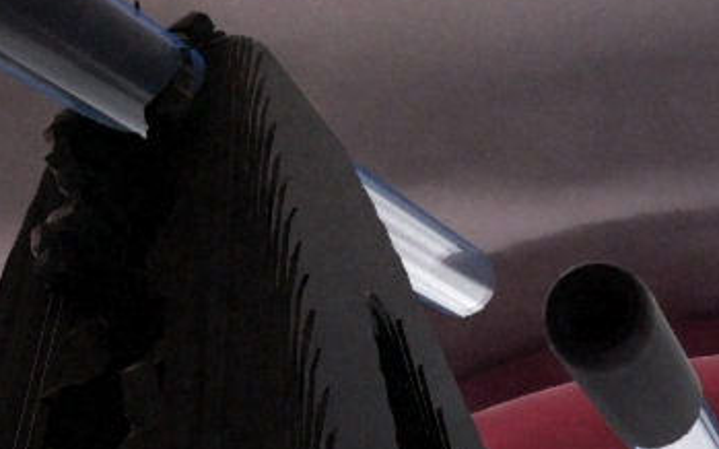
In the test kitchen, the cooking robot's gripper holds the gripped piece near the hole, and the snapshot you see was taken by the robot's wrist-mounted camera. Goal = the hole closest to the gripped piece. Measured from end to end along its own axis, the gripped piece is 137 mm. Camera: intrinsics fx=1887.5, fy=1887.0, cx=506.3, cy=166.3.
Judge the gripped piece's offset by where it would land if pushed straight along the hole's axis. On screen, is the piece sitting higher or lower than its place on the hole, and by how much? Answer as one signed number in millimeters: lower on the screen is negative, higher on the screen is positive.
-1.2 mm

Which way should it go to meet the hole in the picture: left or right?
Right

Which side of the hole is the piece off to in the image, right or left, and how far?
Left, 7.8 mm

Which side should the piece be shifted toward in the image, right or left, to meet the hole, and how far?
Right, 7.8 mm

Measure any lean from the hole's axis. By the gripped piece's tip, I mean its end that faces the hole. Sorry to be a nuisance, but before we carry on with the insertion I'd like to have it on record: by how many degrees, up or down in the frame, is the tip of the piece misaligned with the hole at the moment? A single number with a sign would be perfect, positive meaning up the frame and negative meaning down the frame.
+11.5°

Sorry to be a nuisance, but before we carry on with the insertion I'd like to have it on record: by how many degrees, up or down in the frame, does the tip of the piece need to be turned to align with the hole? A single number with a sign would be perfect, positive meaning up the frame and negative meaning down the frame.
-11.5°

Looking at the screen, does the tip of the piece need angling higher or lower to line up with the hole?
Lower
